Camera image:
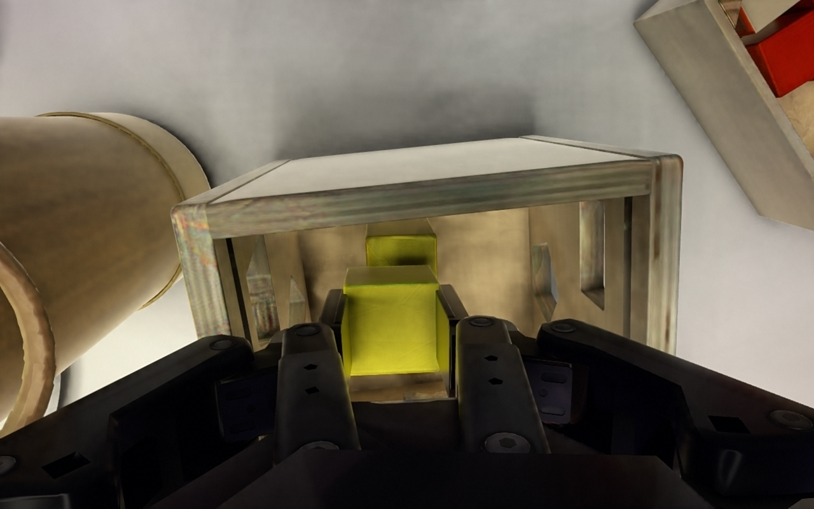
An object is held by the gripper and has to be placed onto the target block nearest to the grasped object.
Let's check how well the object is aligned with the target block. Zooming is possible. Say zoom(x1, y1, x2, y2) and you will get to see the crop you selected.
zoom(290, 210, 470, 390)
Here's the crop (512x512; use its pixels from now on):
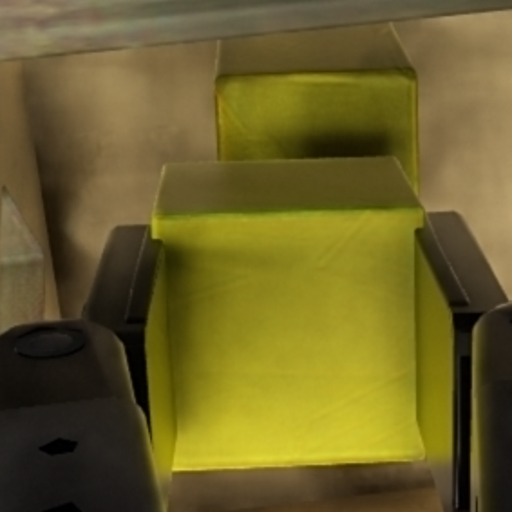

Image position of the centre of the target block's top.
(319, 170)

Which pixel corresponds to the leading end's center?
(282, 270)

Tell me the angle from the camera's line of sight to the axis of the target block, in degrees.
17°

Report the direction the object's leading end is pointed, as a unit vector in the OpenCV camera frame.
[-0.07, -0.18, 0.98]

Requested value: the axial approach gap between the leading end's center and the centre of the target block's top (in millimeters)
28 mm

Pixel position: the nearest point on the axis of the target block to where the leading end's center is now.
(328, 234)

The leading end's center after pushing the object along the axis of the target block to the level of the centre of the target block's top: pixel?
(279, 202)

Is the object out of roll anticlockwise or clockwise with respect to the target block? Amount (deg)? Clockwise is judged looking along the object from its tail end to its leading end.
Clockwise, 1°

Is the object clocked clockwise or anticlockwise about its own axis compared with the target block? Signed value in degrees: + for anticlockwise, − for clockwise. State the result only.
-1

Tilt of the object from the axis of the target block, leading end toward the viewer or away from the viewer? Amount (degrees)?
Away, 4°

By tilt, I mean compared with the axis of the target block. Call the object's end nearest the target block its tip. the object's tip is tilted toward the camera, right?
no

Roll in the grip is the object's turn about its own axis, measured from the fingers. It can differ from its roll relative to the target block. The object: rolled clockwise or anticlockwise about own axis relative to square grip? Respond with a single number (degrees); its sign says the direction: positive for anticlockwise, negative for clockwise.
0

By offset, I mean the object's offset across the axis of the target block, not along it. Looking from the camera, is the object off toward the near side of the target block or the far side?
Far side

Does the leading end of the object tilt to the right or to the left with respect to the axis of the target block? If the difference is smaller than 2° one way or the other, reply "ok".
ok
